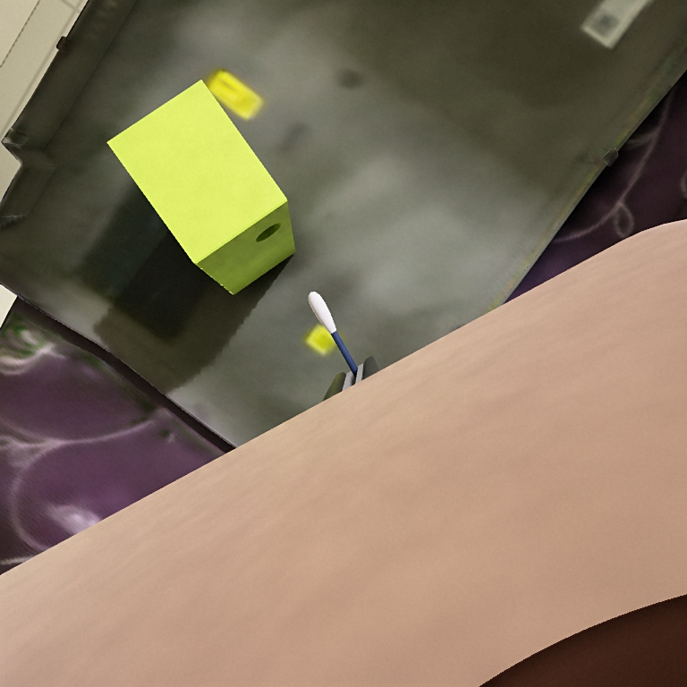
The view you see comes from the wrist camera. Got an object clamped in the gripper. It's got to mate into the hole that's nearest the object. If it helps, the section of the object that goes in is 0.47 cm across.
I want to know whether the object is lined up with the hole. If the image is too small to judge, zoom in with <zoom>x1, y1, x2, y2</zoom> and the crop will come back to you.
<zoom>200, 140, 420, 360</zoom>
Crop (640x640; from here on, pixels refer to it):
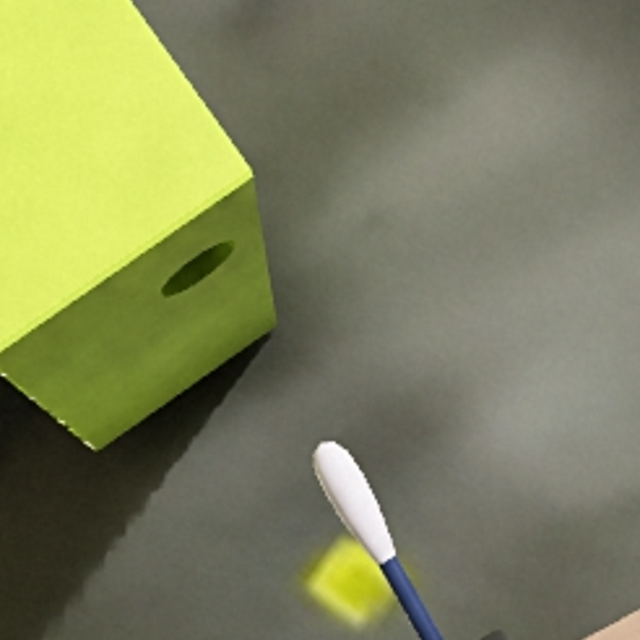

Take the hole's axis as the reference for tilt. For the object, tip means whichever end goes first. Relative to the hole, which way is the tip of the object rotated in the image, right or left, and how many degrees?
Right, 6.2 degrees

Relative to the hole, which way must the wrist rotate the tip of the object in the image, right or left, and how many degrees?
Left, 6.2 degrees

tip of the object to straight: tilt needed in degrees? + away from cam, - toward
+5.7°

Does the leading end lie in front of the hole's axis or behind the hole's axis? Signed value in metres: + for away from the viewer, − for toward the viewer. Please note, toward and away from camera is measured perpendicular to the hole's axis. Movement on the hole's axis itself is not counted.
0.0025

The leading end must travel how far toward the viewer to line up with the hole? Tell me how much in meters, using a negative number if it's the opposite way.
0.0025

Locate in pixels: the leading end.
(321, 443)

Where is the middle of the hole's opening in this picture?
(198, 269)

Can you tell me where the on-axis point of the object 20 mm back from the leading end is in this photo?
(408, 597)

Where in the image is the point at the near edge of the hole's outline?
(191, 259)

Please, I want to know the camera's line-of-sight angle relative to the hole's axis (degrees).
76.3°

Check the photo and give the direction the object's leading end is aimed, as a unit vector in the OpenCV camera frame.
[-0.49, -0.87, -0.11]

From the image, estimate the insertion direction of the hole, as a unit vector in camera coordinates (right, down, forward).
[-0.58, -0.81, -0.01]

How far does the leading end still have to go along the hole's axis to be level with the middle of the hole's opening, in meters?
0.0233 m

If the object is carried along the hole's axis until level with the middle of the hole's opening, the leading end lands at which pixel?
(200, 274)

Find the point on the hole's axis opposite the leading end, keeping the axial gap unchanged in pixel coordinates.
(320, 440)

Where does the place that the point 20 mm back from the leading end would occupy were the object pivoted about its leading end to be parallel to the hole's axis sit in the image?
(424, 588)
